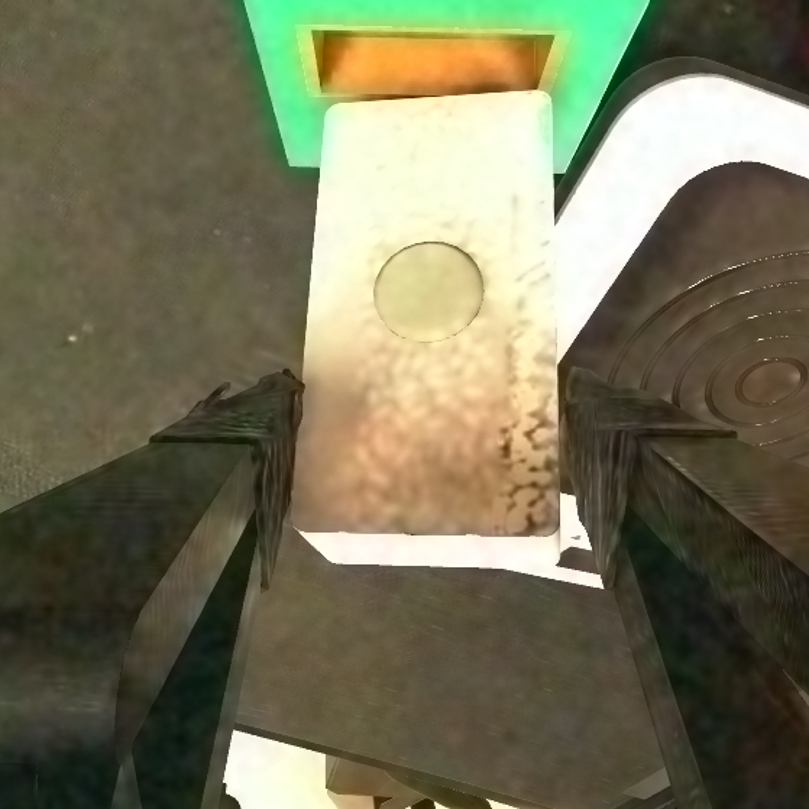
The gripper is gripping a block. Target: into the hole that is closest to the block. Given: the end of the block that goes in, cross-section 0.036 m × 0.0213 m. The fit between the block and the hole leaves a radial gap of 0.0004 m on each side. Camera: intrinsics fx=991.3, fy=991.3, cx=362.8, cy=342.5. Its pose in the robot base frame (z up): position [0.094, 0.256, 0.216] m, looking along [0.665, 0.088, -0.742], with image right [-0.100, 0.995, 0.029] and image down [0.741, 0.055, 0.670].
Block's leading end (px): x=443, y=134
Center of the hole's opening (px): x=429, y=65
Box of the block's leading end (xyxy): [328, 88, 551, 174]
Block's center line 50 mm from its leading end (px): x=433, y=415
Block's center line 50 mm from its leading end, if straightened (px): x=436, y=430
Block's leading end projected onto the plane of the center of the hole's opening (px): x=444, y=89

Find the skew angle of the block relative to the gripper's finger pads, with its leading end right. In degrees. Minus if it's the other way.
3

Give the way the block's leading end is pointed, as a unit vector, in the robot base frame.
[-0.43, 0.05, -0.90]

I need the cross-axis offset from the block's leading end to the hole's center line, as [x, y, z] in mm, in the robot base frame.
[-6.5, -3.9, 5.0]

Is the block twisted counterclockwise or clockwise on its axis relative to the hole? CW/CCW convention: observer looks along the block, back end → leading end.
Counterclockwise

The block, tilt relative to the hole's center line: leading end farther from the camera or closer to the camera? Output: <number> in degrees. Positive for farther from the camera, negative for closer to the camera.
12

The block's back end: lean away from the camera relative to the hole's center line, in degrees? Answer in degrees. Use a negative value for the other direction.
-12

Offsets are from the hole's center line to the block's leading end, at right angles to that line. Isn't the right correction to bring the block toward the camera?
Yes

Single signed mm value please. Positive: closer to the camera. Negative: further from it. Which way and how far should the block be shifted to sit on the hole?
8.8

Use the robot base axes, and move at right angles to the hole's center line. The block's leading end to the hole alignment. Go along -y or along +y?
-y

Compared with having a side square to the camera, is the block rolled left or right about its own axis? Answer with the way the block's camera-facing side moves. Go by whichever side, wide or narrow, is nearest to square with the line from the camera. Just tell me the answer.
Left

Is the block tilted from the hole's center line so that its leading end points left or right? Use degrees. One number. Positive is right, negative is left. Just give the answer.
1

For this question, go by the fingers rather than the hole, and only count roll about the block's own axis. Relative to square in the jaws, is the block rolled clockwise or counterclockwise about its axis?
Counterclockwise

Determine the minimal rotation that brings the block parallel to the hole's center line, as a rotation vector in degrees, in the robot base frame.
[-2, 12, 2]
